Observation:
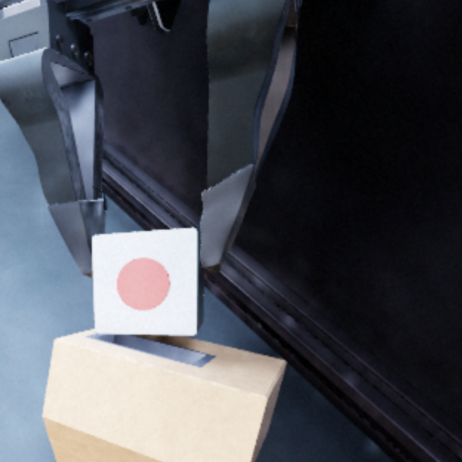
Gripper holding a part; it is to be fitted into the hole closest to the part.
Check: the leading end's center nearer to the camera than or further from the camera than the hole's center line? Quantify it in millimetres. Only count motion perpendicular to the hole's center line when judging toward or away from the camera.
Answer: Hard to tell from this view: probably between 2 mm nearer and 9 mm further. A closer look or another angle would help.
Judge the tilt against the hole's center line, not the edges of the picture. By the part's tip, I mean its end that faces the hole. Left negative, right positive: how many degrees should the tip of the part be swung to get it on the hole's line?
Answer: -12°
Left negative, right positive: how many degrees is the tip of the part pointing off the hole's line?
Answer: 12°
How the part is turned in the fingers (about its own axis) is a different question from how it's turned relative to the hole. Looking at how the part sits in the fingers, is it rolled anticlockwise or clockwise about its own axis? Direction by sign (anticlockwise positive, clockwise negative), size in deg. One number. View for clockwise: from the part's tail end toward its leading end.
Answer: 5
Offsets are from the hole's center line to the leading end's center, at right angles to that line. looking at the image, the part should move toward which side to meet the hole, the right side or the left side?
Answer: the right side
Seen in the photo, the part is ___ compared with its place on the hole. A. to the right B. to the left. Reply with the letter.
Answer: B
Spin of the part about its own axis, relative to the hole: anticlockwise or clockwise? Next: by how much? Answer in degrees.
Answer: 7 degrees anticlockwise
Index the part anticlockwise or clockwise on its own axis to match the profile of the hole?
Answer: Clockwise
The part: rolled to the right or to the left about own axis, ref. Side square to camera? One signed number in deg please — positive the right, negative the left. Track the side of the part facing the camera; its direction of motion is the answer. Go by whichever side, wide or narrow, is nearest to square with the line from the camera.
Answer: -12
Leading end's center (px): [149, 329]
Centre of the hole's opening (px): [150, 346]
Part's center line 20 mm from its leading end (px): [148, 275]
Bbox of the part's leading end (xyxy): [94, 323, 203, 335]
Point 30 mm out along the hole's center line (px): [166, 266]
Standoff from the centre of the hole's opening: 6 mm
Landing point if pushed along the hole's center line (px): [146, 345]
